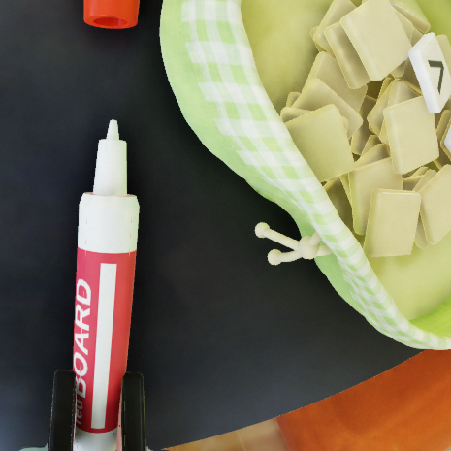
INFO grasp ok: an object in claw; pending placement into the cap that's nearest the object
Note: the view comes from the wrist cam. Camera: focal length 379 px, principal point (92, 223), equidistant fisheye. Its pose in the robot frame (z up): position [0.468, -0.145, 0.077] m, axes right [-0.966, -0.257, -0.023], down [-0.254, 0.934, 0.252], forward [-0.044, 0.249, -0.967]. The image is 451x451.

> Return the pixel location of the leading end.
(113, 120)
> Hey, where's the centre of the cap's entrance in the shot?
(110, 22)
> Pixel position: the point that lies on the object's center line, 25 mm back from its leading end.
(109, 203)
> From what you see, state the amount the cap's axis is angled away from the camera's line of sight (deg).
74
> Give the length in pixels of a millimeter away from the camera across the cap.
0.8
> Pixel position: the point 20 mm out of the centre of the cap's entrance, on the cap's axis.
(107, 84)
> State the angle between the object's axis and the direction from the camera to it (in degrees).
82
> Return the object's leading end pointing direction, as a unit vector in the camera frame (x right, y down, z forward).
[0.05, -0.99, -0.14]
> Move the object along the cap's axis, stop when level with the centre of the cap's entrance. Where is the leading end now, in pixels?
(118, 20)
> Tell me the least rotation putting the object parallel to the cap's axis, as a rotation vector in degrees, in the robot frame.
[-7, -1, 0]
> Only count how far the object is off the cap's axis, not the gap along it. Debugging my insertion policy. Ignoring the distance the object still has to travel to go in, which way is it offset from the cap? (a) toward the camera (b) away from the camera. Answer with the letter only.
a
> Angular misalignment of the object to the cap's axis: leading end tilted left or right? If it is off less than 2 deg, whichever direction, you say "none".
none
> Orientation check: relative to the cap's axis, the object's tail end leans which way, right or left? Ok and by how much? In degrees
0 deg
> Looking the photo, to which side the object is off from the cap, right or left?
Right
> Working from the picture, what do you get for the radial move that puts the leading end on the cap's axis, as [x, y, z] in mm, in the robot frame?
[2.2, 0.5, -2.5]
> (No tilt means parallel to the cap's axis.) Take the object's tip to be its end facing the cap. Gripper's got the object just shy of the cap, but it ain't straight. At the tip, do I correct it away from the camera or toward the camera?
Toward
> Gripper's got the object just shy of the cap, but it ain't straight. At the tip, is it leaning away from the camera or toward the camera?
Away
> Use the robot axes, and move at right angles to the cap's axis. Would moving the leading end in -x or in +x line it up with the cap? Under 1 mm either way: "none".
+x
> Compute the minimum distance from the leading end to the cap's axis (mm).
3.4
